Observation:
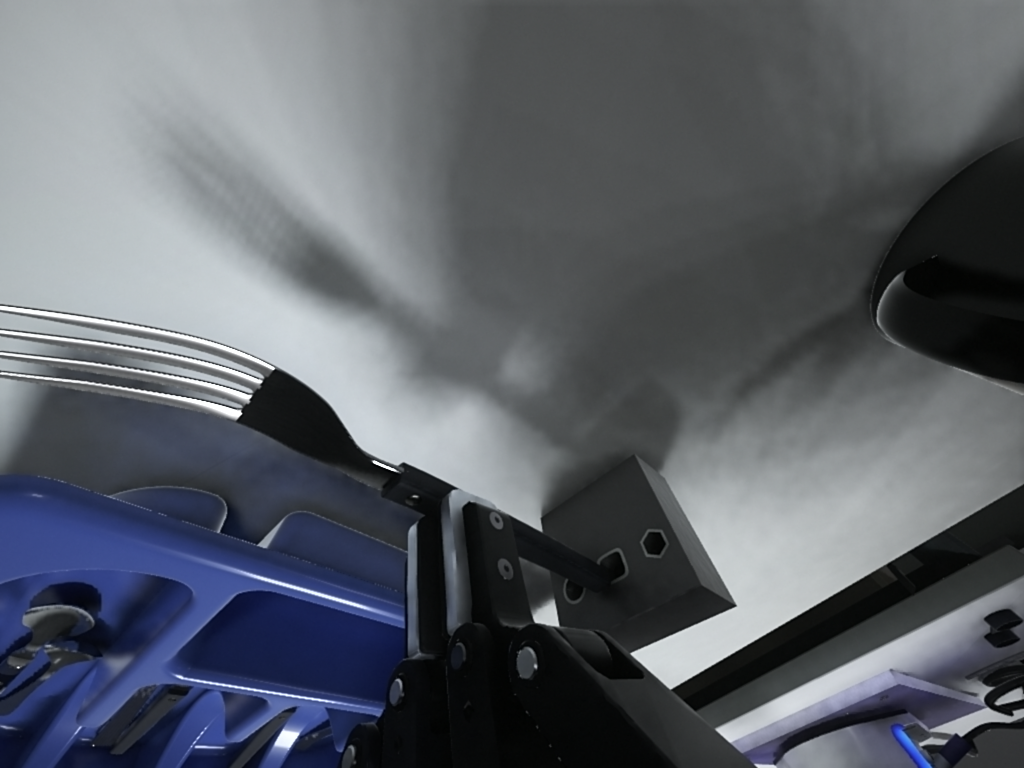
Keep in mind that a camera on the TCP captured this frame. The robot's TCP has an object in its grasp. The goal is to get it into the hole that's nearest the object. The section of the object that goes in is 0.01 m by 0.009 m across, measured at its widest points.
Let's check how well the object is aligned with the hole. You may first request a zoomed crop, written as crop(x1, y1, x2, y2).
crop(560, 520, 660, 620)
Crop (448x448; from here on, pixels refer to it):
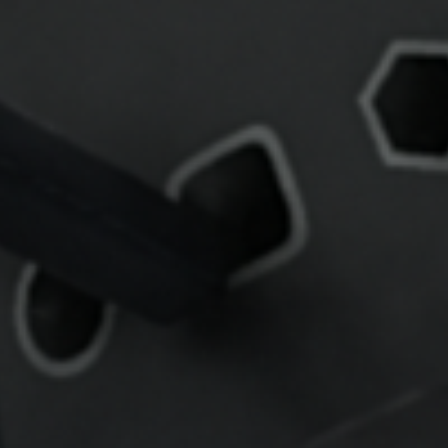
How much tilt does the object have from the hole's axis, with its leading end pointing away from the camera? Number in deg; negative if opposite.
1.3
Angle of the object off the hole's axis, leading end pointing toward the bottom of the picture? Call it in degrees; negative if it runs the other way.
-0.3
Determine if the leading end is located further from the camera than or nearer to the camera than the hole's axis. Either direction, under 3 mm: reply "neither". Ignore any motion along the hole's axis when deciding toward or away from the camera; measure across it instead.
neither
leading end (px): [185, 271]
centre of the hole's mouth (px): [233, 208]
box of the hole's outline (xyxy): [172, 130, 300, 289]
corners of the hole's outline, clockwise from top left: [172, 182], [262, 130], [300, 236], [203, 289]
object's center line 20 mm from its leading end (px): [61, 213]
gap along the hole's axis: 0.11 cm
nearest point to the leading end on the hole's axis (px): [227, 205]
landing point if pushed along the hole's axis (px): [192, 275]
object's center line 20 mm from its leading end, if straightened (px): [58, 210]
